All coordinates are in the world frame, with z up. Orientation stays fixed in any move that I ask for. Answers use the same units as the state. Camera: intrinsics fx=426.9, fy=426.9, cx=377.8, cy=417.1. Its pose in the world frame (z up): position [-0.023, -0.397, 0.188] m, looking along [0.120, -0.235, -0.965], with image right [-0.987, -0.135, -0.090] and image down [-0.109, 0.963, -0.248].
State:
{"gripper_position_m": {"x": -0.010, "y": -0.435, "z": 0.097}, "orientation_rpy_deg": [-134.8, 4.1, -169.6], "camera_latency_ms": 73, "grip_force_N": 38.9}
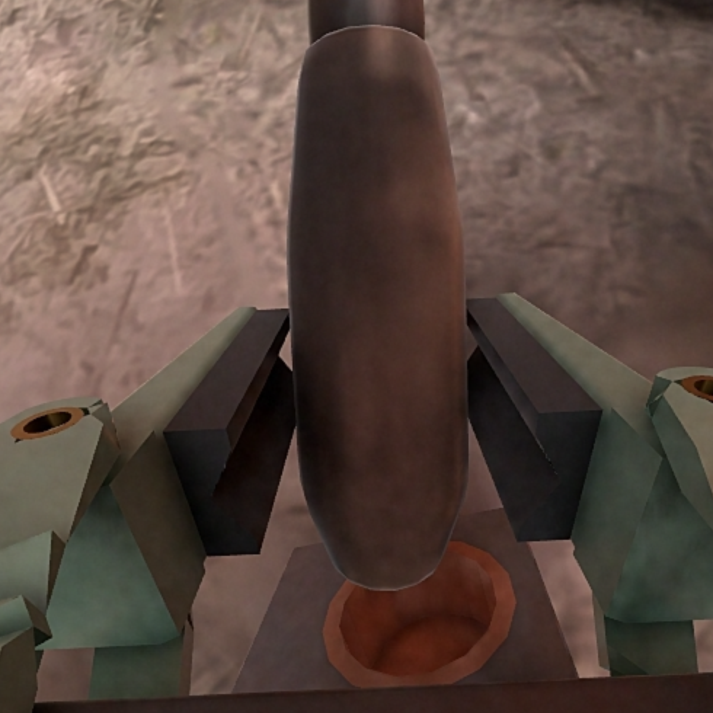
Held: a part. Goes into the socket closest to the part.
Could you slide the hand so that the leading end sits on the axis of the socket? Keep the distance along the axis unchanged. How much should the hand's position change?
{"x": -0.003, "y": -0.001, "z": 0.001}
